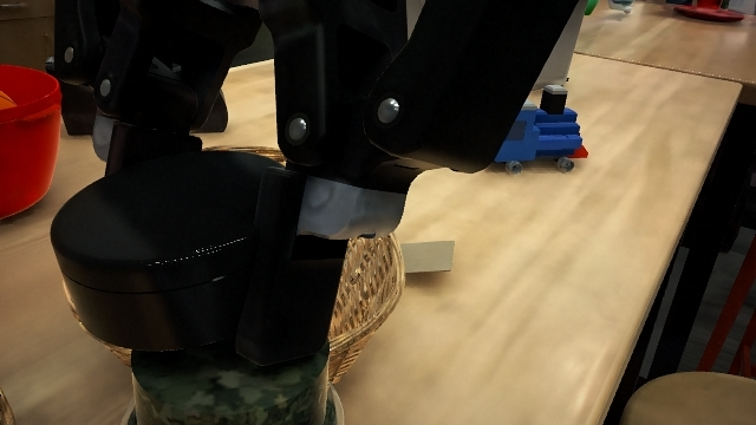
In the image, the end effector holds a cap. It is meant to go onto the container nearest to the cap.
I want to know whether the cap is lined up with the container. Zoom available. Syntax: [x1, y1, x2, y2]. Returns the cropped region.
[0, 35, 390, 425]
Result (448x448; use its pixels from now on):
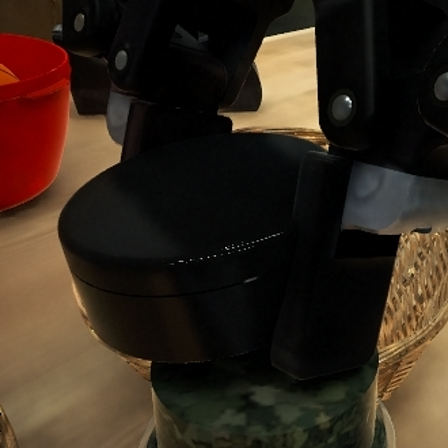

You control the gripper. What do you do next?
Swing the cap's tail end 9° right, pivoting on its leading end. Move the cap 7.1 mm right and 12.1 mm closer to the camera. Then slide it straight on.

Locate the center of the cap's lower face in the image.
[226, 275]

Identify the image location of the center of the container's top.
[268, 356]

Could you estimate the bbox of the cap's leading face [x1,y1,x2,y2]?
[90, 211, 354, 364]

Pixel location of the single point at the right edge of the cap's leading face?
[354, 251]

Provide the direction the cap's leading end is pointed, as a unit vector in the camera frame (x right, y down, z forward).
[0.07, 0.87, 0.49]

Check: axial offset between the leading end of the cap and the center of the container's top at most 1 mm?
No

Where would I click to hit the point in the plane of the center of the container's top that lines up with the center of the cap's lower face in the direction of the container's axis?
[228, 322]

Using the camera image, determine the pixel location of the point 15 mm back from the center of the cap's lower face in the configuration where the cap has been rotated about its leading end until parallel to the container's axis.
[223, 205]

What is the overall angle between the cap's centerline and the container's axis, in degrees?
10°
